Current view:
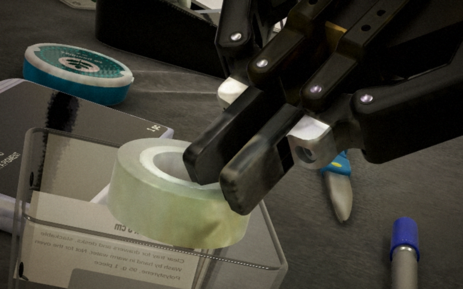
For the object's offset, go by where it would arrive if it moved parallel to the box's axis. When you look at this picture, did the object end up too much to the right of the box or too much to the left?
right

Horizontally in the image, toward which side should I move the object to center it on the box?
The left.

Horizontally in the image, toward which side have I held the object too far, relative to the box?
The right.

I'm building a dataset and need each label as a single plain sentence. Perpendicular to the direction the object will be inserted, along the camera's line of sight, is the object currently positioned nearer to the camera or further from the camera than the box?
It is positioned nearer to the camera.

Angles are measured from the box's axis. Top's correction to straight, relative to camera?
2.6° away from the camera.
